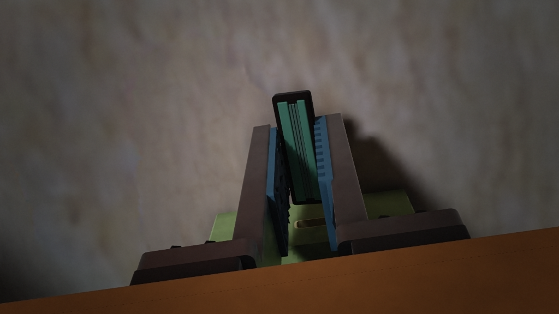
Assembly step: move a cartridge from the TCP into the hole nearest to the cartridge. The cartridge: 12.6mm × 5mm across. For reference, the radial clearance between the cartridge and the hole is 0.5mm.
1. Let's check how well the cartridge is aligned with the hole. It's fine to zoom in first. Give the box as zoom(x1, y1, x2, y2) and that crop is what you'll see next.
zoom(210, 100, 420, 310)
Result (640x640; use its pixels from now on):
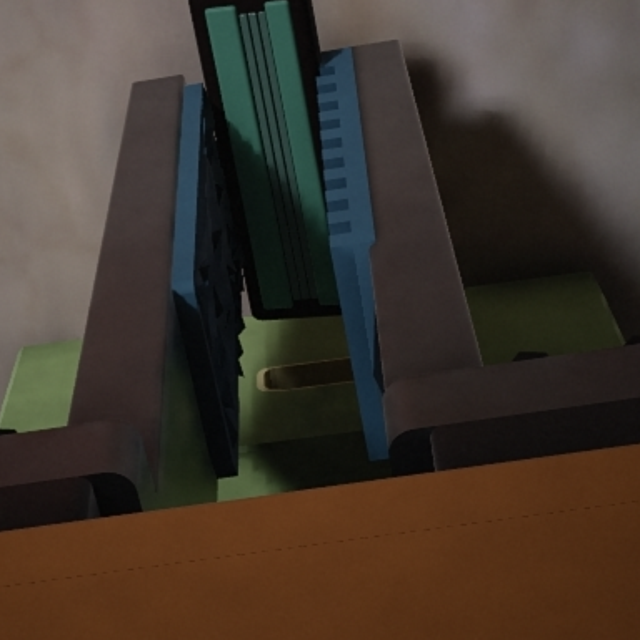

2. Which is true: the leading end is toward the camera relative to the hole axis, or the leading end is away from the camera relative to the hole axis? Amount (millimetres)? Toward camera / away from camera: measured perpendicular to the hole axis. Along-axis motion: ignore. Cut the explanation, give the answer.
1.8 mm away

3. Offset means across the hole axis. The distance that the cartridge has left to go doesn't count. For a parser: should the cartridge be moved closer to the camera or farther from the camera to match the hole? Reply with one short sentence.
It should be moved closer to the camera.

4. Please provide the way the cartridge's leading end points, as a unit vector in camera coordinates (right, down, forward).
[0.18, 0.90, 0.39]

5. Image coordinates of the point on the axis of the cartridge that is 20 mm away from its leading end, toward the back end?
(278, 152)

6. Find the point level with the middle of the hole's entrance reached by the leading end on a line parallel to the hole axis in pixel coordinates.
(316, 367)

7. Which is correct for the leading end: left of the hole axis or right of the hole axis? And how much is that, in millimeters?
0.6 mm left

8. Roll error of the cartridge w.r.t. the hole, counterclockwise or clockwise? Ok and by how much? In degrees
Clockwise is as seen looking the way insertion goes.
11° clockwise

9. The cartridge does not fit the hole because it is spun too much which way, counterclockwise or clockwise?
clockwise

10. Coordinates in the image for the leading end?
(308, 311)

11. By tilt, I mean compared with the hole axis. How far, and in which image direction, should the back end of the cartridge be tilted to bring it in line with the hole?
2° to the right

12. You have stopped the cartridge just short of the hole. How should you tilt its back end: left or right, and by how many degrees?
Right, 2°

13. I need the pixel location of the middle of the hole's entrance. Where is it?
(322, 373)

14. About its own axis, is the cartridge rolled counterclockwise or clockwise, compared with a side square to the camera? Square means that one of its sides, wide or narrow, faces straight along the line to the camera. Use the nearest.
Clockwise

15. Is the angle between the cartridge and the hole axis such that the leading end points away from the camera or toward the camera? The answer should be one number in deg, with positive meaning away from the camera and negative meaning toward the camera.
4

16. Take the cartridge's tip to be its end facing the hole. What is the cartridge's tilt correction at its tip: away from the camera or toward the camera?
The tip needs 4° toward the camera.

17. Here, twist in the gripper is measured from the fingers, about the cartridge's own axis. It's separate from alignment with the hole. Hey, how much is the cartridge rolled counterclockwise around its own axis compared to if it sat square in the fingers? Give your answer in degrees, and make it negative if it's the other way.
-10
